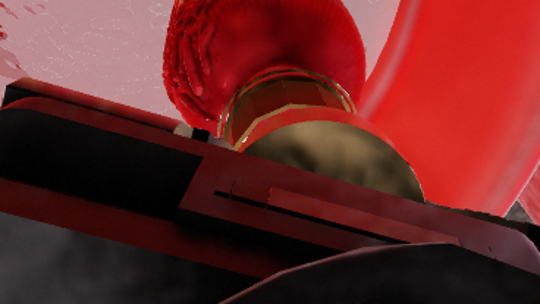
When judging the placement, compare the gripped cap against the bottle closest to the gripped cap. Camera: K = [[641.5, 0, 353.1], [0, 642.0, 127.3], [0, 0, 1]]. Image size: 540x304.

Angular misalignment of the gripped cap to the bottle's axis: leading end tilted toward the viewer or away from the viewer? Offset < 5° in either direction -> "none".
away

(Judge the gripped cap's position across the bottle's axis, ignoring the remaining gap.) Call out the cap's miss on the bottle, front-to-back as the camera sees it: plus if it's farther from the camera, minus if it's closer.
-10.6 mm

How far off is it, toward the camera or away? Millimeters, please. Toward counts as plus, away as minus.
+10.6 mm
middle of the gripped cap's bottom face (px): [317, 198]
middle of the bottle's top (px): [298, 164]
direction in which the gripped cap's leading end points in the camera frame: [-0.07, -0.19, 0.98]
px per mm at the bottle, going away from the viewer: 2.7
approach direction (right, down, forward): [-0.23, -0.46, 0.86]
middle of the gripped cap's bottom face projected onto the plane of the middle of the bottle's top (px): [296, 133]
